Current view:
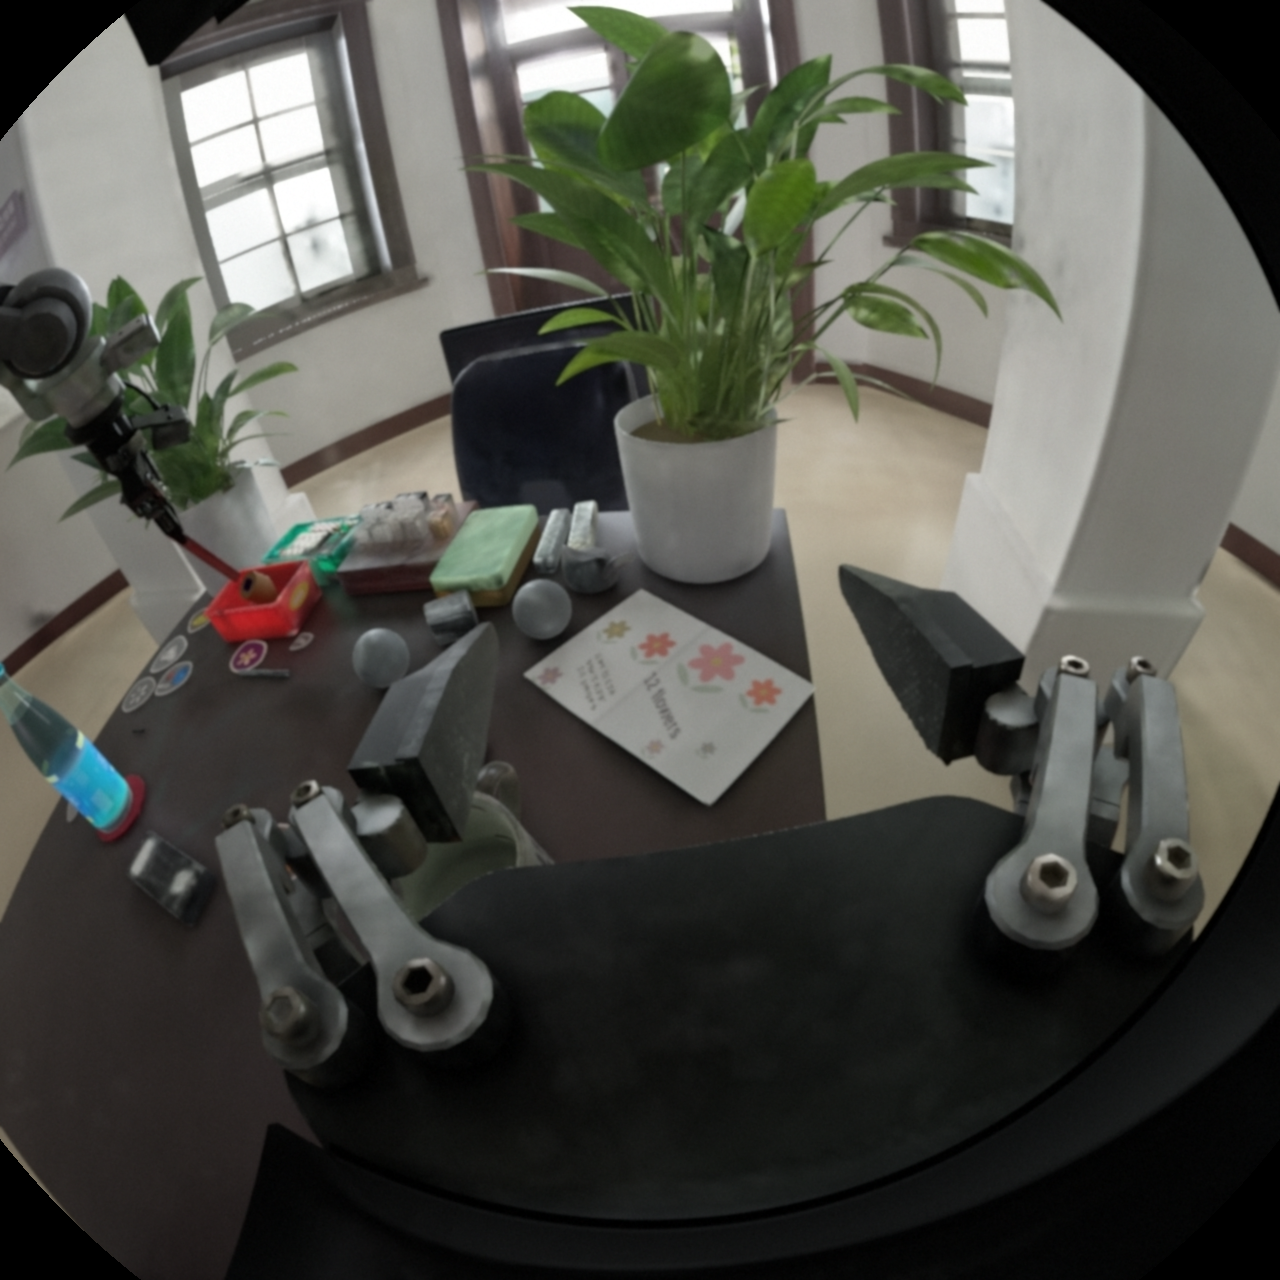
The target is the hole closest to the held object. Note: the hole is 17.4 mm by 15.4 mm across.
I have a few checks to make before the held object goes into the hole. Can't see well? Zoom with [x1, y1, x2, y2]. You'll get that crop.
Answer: [190, 530, 290, 630]
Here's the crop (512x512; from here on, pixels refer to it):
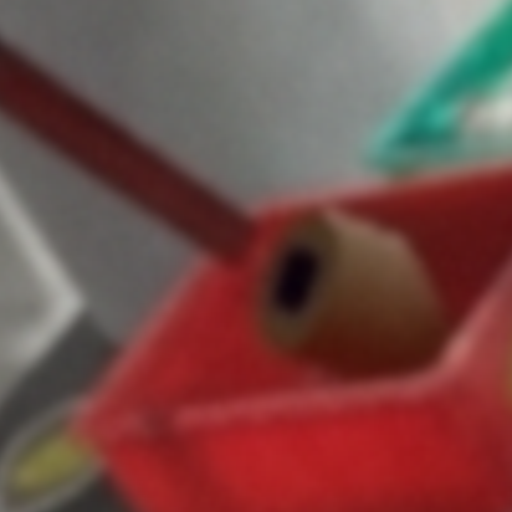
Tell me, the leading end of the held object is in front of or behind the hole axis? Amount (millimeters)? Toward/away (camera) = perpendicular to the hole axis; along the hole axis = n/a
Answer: Hard to tell from this view: somewhere between 6.0 mm in front and 6.0 mm behind. I'd look again from closer, or from another side.
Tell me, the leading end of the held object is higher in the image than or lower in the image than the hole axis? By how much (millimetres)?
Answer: higher, 4.0 mm
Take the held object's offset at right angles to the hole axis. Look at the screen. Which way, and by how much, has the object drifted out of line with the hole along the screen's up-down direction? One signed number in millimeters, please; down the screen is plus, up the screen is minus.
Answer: -4.0 mm
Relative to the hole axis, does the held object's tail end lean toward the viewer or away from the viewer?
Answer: toward
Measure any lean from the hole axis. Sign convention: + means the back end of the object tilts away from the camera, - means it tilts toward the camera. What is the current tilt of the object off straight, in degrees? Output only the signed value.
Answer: -8
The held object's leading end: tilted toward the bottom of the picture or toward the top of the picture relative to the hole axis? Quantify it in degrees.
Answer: down, 9 degrees
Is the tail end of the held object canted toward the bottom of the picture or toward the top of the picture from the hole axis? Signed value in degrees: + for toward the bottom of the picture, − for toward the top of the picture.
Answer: -9
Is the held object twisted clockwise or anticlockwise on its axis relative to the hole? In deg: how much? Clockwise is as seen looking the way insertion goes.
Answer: Can't tell exactly from this view: somewhere between 27 degrees clockwise and 9 degrees anticlockwise. I'd look again from closer, or from another side.
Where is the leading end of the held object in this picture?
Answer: (235, 238)
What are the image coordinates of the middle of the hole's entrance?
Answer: (295, 280)
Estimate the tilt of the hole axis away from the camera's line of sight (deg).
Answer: 58 degrees
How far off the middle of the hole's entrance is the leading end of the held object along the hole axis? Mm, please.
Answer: 19.9 mm
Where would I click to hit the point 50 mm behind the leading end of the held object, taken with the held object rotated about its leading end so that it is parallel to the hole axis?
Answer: (81, 175)
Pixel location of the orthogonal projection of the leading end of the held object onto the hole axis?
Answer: (236, 256)
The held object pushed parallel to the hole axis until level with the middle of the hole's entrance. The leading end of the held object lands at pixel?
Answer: (294, 262)
